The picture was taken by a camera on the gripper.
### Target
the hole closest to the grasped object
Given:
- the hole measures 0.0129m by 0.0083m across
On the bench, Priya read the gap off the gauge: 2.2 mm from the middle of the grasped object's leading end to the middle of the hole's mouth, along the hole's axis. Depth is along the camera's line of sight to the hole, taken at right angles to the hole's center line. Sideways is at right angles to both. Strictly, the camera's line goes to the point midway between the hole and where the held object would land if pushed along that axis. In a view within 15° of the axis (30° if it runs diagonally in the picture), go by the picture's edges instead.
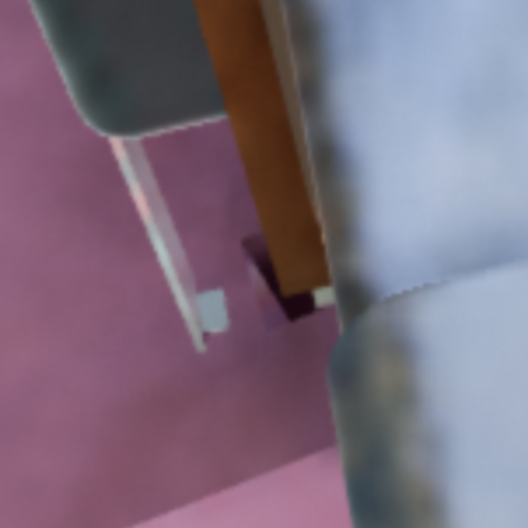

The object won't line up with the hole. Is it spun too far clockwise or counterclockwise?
It's spun 5° too far clockwise.

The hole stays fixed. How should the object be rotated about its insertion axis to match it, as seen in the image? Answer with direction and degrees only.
counterclockwise 5 degrees

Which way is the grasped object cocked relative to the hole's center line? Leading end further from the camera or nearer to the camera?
Further

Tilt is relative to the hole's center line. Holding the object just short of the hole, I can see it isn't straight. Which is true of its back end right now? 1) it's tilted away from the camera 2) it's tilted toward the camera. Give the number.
2

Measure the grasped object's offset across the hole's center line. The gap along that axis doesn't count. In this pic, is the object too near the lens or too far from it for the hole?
Too near

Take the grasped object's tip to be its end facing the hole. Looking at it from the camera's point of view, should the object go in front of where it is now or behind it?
behind

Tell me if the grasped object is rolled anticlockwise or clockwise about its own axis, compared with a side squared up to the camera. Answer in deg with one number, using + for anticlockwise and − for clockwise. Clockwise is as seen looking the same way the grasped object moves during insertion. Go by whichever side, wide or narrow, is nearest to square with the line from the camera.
-7

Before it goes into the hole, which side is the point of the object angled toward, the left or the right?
It's angled toward the left.

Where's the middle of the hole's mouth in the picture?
(339, 250)

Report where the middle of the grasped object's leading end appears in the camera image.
(269, 300)

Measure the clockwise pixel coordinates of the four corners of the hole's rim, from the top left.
(240, 240), (410, 171), (441, 261), (266, 332)

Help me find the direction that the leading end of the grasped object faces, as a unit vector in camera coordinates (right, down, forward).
[0.09, 0.50, 0.86]

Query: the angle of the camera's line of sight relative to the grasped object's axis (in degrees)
31

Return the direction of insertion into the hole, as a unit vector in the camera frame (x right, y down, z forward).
[0.25, 0.54, 0.81]

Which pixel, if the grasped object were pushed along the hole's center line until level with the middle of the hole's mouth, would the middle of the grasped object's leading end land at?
(280, 317)
